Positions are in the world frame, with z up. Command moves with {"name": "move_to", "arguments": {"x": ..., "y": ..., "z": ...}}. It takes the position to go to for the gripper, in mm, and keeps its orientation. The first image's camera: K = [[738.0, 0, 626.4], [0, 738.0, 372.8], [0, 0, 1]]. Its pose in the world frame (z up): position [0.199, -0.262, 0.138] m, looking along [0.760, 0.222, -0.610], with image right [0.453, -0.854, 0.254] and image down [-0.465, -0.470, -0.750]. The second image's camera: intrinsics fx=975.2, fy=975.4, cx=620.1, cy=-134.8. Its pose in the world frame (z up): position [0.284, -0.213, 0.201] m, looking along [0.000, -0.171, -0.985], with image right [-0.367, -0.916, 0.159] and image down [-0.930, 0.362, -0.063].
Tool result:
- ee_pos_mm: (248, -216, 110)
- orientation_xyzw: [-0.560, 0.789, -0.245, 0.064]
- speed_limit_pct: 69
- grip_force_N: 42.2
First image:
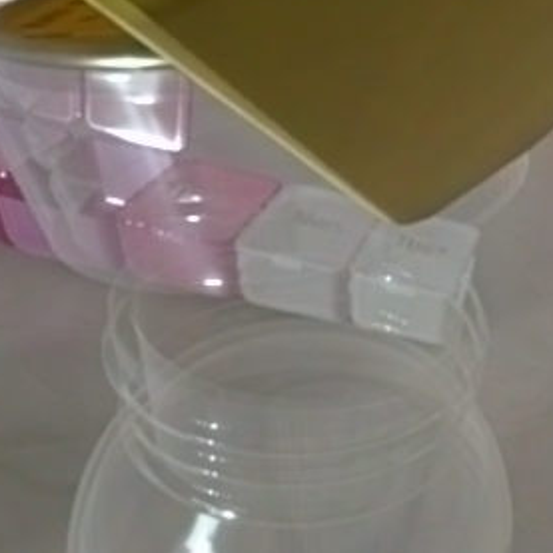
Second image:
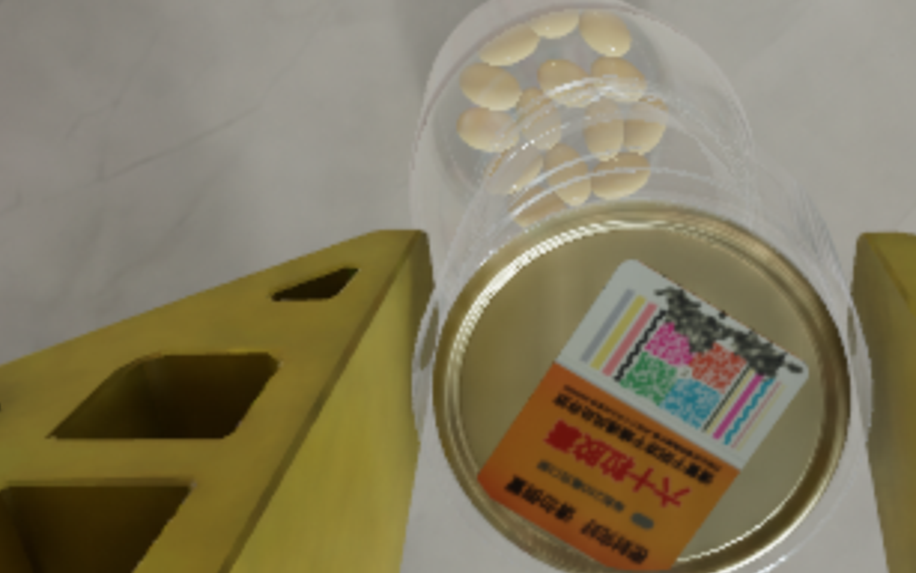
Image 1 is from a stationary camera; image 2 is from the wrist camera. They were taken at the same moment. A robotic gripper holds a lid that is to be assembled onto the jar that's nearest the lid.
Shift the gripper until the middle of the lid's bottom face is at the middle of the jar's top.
{"name": "move_to", "arguments": {"x": 248, "y": -216, "z": 98}}
